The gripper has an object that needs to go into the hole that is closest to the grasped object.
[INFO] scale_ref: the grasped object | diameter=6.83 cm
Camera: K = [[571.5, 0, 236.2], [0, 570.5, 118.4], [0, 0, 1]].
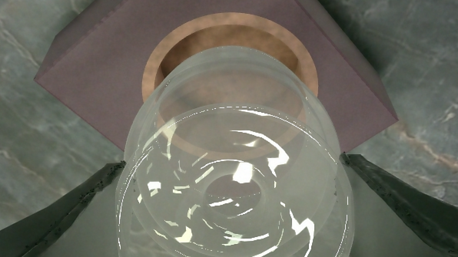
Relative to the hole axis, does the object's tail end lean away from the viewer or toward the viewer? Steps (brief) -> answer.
Leading end at (231, 125)
50 mm back along its center line: (232, 155)
If it were straight, that would be at (234, 208)
The difference has a component of 44.6 px toward the viewer
At about 2.17 px/mm, that's 44.6 / 2.17 = 20.6 mm
Its tail end leans asin(20.6 / 50) = 24° that way, so its leading end points away from the viewer
Answer: toward
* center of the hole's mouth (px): (230, 93)
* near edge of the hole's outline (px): (227, 24)
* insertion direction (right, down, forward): [-0.03, -0.58, 0.82]
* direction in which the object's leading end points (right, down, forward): [-0.01, -0.19, 0.98]
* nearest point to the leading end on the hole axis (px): (231, 124)
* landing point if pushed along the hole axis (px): (230, 94)
